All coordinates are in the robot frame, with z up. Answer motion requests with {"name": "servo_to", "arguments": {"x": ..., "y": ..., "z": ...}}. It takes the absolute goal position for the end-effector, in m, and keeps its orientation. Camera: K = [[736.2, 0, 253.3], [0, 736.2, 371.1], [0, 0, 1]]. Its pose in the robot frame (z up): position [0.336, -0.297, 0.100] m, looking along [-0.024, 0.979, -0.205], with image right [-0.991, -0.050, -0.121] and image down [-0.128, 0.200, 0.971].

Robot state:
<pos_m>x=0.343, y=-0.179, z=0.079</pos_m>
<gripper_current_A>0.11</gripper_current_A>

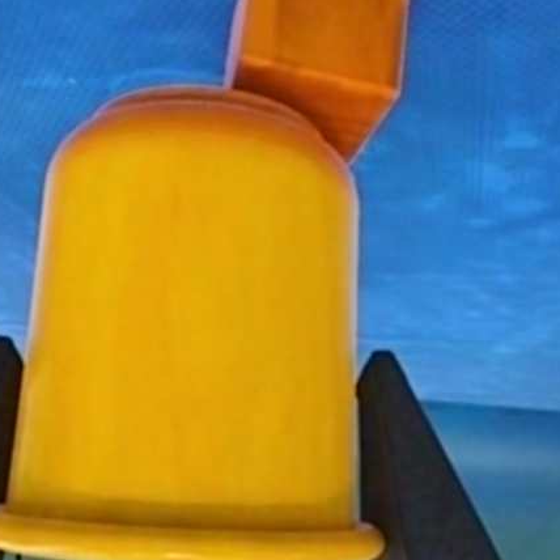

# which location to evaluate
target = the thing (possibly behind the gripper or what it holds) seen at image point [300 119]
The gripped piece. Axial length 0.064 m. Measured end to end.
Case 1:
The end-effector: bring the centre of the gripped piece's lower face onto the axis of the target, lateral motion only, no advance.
{"name": "servo_to", "arguments": {"x": 0.328, "y": -0.179, "z": 0.079}}
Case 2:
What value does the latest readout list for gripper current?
0.11 A
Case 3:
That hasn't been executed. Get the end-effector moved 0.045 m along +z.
{"name": "servo_to", "arguments": {"x": 0.343, "y": -0.179, "z": 0.124}}
